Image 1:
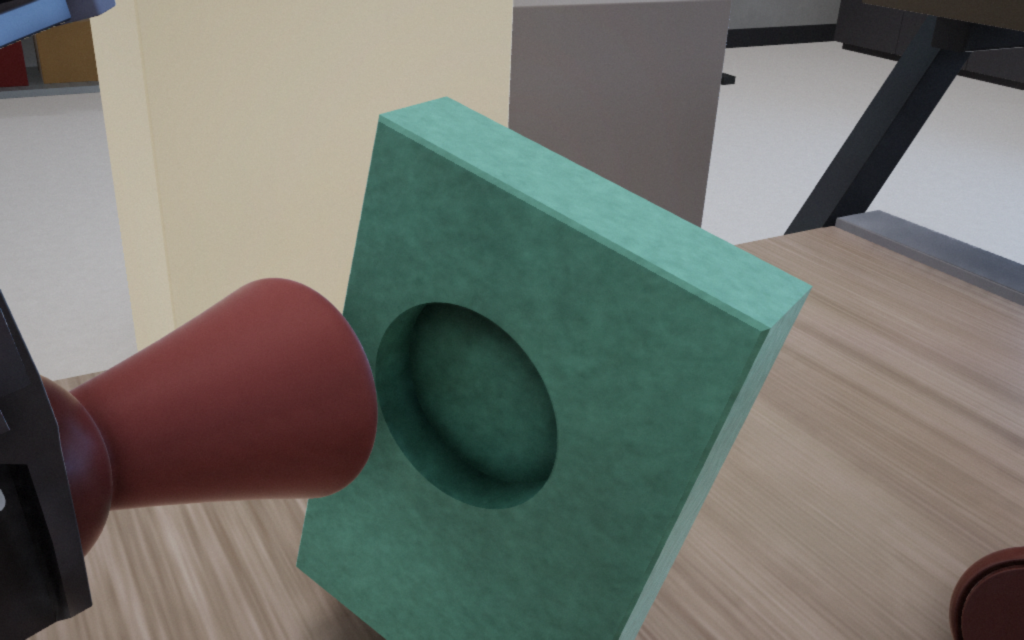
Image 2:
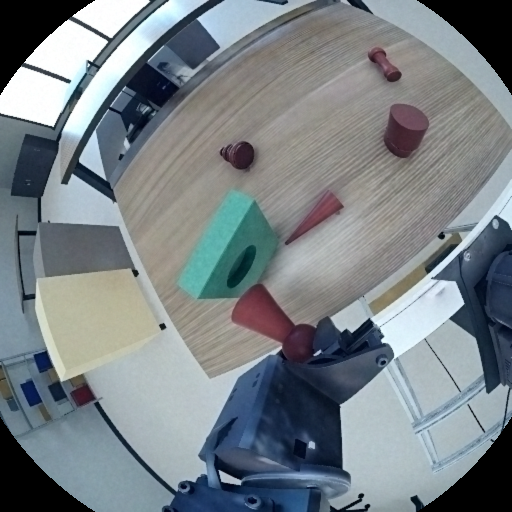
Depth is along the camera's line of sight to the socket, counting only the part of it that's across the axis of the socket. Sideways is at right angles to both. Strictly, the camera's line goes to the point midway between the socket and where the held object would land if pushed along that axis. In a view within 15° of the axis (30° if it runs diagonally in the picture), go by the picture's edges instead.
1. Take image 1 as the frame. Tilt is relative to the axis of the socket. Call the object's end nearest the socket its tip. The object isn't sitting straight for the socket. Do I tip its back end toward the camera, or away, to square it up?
Away
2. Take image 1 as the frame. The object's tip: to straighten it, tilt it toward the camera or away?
Toward, by 5°.
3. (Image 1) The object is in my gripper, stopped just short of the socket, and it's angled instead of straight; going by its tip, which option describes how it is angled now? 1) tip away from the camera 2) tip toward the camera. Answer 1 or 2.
1
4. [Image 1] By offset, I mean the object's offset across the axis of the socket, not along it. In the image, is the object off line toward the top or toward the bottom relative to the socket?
Toward the top
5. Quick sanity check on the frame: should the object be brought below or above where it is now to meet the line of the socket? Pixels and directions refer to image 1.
Below
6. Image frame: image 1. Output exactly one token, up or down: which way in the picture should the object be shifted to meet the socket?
down
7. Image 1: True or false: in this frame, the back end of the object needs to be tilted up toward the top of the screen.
False
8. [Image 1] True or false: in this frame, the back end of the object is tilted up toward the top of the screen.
True
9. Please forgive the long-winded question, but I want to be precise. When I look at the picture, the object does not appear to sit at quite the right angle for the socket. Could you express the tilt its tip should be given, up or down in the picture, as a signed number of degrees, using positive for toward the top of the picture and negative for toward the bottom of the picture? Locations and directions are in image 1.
+7°
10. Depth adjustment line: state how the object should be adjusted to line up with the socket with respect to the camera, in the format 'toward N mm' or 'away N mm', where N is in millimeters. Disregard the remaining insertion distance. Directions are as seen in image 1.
toward 13.0 mm
